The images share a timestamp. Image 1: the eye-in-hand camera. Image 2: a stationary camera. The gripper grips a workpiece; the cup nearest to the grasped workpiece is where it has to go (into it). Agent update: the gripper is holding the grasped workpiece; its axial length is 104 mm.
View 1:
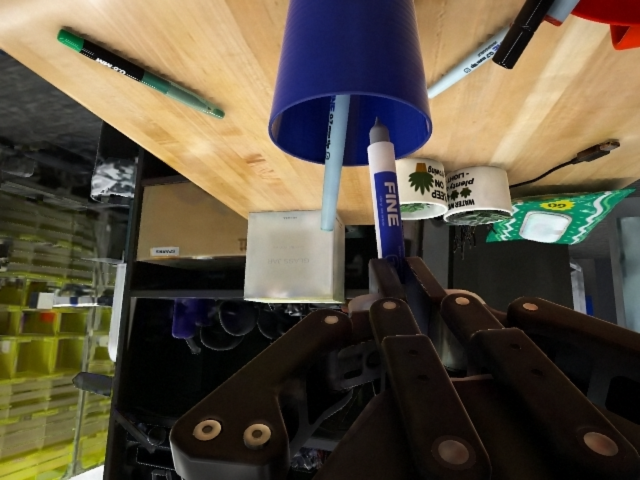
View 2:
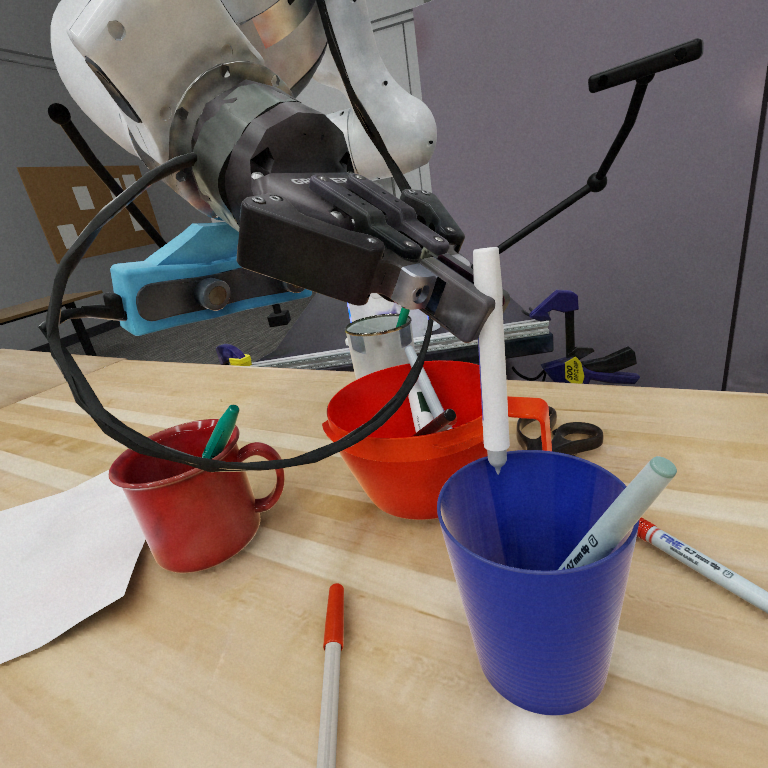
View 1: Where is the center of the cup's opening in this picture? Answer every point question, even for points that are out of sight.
[349, 136]

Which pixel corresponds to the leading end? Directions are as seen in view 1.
[377, 116]

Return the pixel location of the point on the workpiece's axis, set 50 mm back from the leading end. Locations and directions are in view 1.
[387, 223]

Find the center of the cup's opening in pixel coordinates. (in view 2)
[531, 500]

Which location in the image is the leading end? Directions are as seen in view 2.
[498, 474]

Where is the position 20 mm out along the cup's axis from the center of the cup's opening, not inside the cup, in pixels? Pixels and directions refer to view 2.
[529, 460]

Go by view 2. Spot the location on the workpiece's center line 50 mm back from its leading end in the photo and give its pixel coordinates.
[492, 374]

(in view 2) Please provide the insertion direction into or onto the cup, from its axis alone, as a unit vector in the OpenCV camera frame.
[0.16, 0.91, 0.38]

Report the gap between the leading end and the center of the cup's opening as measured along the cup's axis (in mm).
0.1 mm

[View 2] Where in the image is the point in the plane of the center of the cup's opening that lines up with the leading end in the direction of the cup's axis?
[498, 474]

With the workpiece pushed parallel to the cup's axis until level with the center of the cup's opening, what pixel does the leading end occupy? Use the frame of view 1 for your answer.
[377, 116]

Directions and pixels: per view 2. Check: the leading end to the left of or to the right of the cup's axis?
left

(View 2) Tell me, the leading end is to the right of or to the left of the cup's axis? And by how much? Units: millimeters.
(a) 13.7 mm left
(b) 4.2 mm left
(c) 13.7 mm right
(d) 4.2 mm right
a

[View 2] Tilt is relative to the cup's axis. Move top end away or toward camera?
toward

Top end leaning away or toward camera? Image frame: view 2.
away

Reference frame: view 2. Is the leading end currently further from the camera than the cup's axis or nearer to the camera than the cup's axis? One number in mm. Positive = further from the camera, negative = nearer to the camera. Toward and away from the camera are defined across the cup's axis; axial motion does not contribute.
+19.8

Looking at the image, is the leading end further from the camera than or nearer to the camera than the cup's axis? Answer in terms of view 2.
further

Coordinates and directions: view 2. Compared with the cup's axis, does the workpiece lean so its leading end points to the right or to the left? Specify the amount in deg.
left, 1°

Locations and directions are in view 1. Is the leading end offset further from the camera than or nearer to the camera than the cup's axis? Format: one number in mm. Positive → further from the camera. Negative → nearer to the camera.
-20.0

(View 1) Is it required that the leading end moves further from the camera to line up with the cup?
yes
